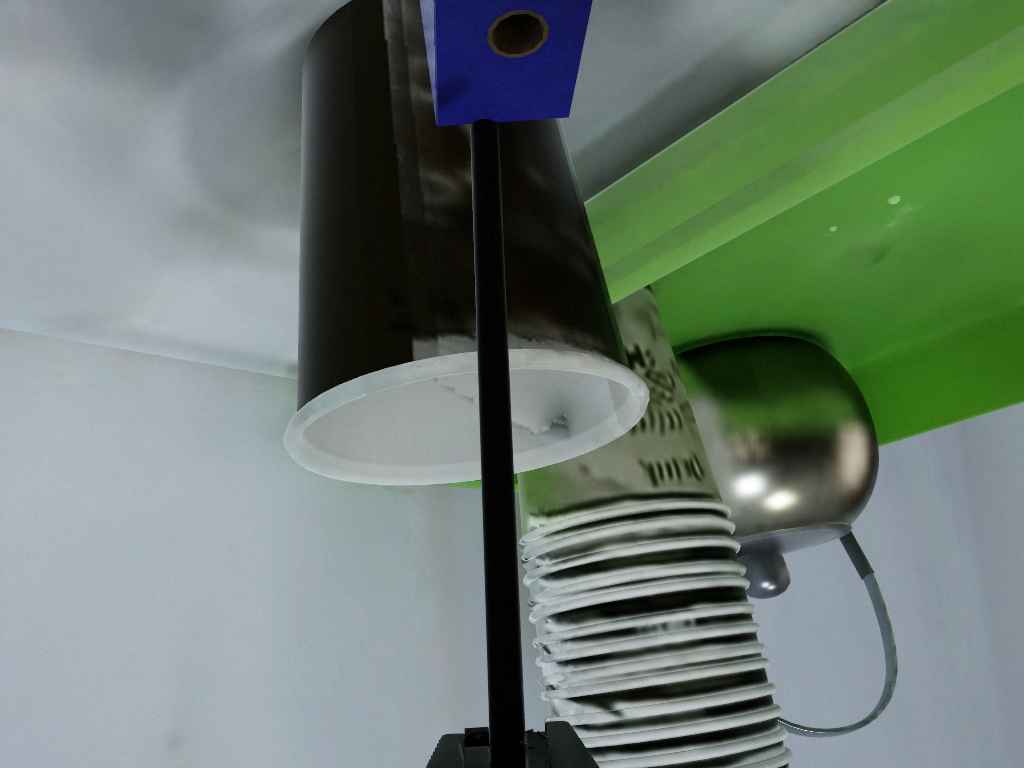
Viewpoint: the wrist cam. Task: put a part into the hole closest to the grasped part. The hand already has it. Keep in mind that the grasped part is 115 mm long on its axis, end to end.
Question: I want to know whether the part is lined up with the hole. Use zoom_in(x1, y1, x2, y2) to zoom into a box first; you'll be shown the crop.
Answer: zoom_in(260, 0, 620, 360)
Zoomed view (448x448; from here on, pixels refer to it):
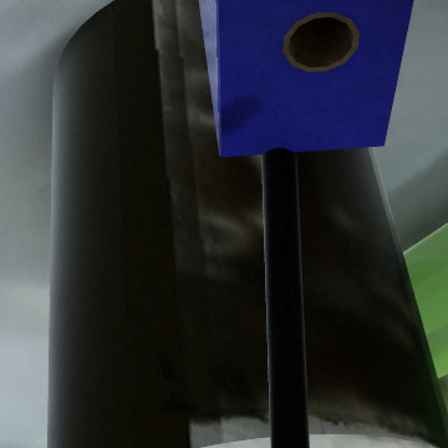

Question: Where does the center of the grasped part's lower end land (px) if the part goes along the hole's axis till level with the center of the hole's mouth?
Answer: (268, 89)

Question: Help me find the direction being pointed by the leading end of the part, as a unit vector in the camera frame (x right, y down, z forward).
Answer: [-0.04, -0.95, 0.32]

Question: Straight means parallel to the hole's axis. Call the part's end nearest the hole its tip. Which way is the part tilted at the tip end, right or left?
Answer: Right

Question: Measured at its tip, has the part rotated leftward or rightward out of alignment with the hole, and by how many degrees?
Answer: Rightward, 6°

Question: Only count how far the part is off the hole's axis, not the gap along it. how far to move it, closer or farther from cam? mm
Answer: closer, 5.9 mm

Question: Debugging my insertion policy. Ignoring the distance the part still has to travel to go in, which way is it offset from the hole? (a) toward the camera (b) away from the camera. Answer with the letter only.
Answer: b

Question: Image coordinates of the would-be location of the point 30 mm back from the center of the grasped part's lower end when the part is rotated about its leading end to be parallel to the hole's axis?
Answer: (314, 382)

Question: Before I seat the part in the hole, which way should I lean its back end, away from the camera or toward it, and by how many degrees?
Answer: Toward the camera, by 2 degrees.

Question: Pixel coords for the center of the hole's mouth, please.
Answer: (321, 43)
